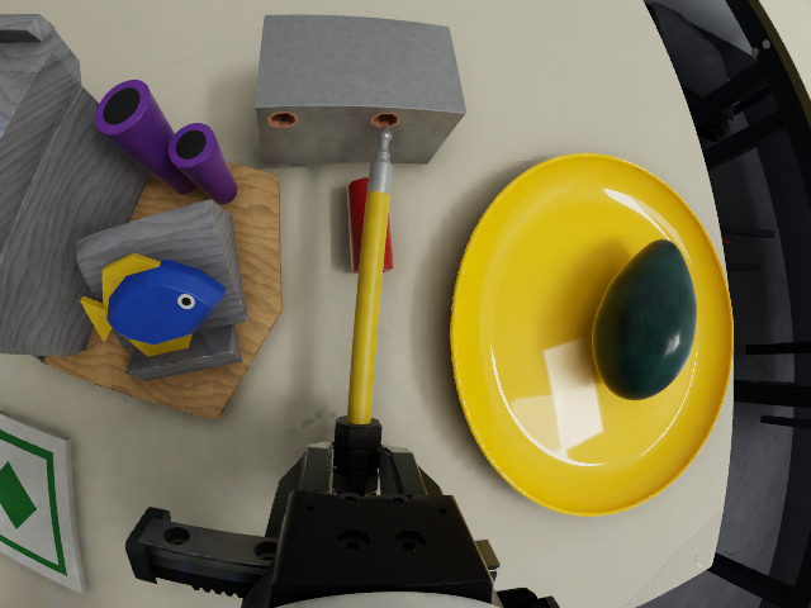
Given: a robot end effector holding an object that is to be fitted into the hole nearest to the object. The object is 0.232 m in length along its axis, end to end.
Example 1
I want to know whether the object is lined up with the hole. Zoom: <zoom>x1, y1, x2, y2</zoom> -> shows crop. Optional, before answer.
<zoom>320, 80, 450, 210</zoom>
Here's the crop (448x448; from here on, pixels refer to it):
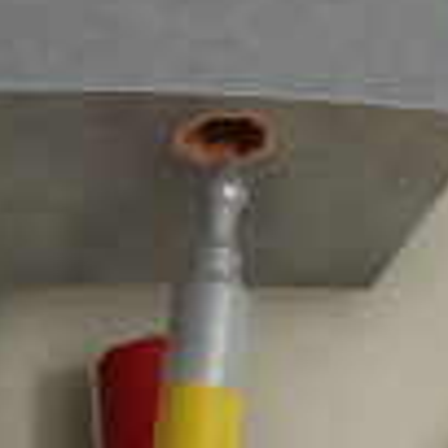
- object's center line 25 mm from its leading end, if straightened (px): [242, 347]

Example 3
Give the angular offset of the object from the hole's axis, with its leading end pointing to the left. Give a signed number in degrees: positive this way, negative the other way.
-10

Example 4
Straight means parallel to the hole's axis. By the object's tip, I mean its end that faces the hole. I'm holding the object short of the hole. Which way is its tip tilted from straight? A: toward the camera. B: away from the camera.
A

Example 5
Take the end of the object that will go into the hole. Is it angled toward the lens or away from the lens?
Toward the lens
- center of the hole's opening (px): [224, 139]
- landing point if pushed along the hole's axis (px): [223, 138]
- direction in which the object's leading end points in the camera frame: [0.09, -1.00, 0.03]

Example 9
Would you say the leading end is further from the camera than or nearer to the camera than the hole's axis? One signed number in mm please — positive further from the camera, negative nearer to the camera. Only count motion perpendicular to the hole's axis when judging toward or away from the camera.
-0.3
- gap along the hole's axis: 3.5 mm
